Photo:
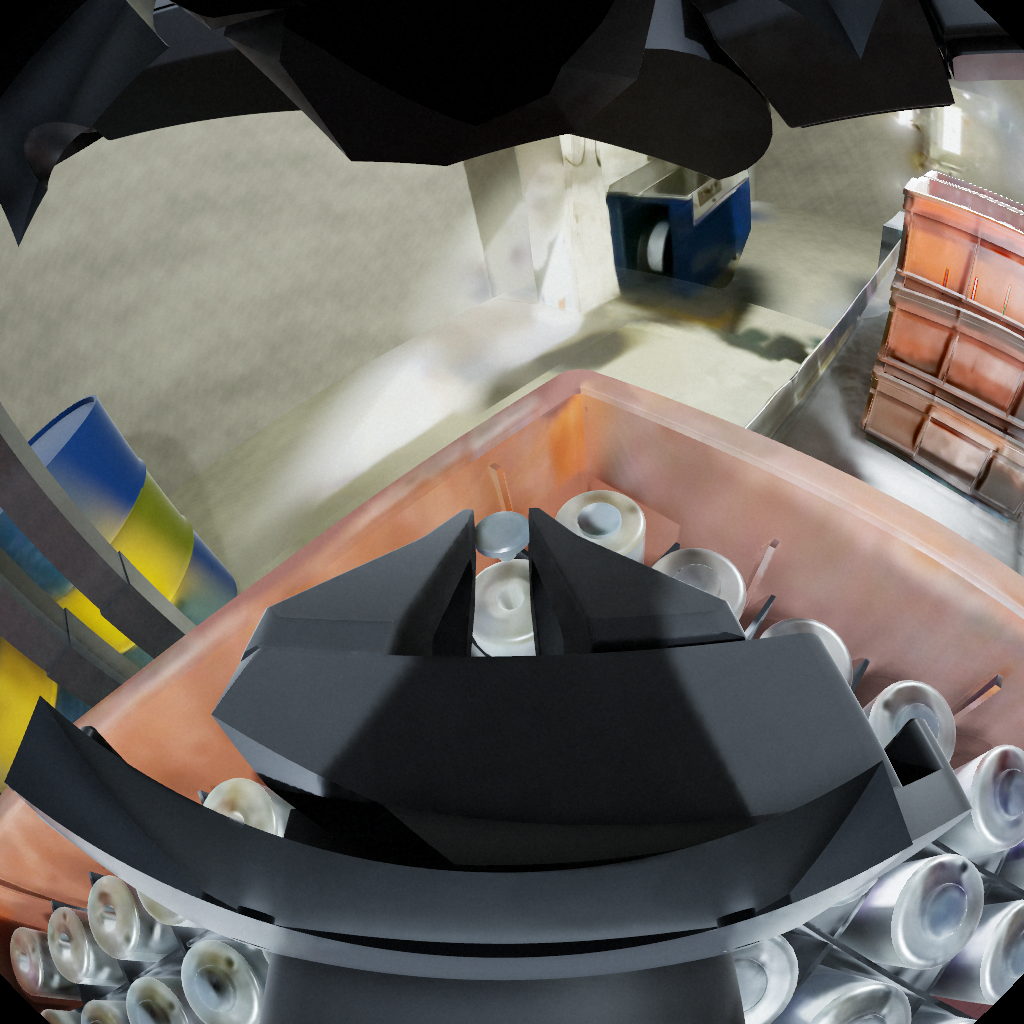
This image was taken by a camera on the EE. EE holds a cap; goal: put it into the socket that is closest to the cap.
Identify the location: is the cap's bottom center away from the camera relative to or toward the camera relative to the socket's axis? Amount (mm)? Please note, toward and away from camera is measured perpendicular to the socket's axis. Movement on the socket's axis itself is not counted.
Toward, 3.7 mm
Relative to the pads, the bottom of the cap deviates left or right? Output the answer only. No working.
Right
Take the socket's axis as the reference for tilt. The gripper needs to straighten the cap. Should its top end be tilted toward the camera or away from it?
toward
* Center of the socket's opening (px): x=510, y=597
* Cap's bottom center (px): x=507, y=554
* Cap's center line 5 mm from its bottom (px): x=504, y=542
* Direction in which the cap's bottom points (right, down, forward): [0.17, 0.74, 0.65]
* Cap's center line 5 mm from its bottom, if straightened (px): x=503, y=543
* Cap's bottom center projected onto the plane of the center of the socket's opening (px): x=522, y=604
